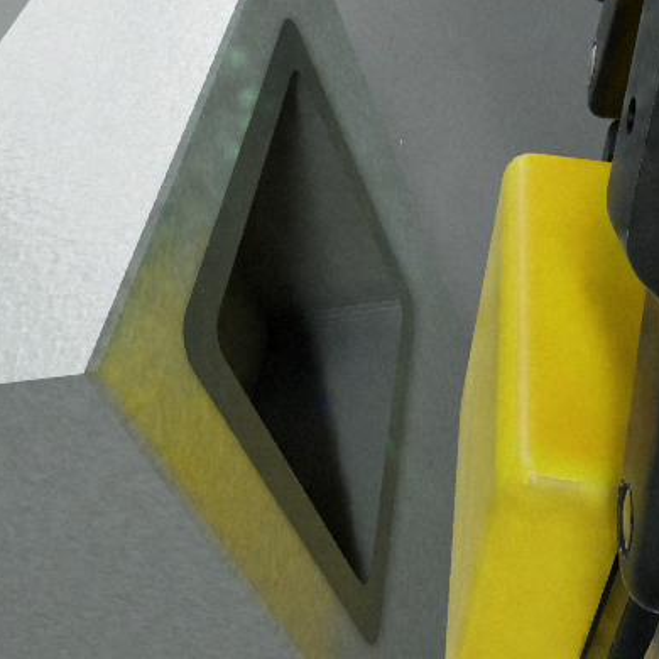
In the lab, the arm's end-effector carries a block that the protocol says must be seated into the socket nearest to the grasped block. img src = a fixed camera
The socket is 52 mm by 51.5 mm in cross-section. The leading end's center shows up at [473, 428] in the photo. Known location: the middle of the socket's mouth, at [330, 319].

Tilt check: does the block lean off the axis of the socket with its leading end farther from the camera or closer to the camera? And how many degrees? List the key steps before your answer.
If it were straight, the block would be seen about 77° from end-on
It's seen about 94° from end-on
Its tail end leans 94 - 77 = 17° farther from the camera, so its leading end points closer to the camera
=> 17 degrees closer
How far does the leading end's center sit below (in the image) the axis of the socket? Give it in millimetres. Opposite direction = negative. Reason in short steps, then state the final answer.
Leading end at [473, 428], socket at [330, 319]
Gap along the axis ≈ 19.6 mm
Pushed straight in, it lands at [323, 441]
Its miss has a component of 120.8 px down in the image
Scale that way ≈ 7.73 px/mm
Offset = 120.8 / 7.73 = 15.6 mm
=> 15.6
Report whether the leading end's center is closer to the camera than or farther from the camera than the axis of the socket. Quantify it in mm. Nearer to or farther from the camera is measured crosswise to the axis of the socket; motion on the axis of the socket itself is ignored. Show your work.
Leading end at [473, 428], socket at [330, 319]
Gap along the axis ≈ 19.6 mm
Pushed straight in, it lands at [323, 441]
Its miss has a component of 20.7 px closer to the camera
Scale that way ≈ 2.67 px/mm
Offset = 20.7 / 2.67 = 7.8 mm
=> 7.8 mm closer
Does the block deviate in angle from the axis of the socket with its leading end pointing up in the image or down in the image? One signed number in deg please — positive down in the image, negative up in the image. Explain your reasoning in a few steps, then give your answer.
Leading end at [473, 428]
10 mm back along its center line: [557, 440]
If it were straight, that would be at [557, 421]
The difference has a component of 21.4 px down in the image
At about 8.74 px/mm, that's 21.4 / 8.74 = 2.4 mm
Its tail end leans asin(2.4 / 10) = 14° that way, so its leading end points up in the image
=> -14
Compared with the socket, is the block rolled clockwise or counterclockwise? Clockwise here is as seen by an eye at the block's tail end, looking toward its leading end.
clockwise
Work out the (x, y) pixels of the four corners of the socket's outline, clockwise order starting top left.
[295, 60], [403, 308], [367, 595], [211, 336]
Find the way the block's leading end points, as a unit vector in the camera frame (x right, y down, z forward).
[-0.99, -0.12, 0.10]
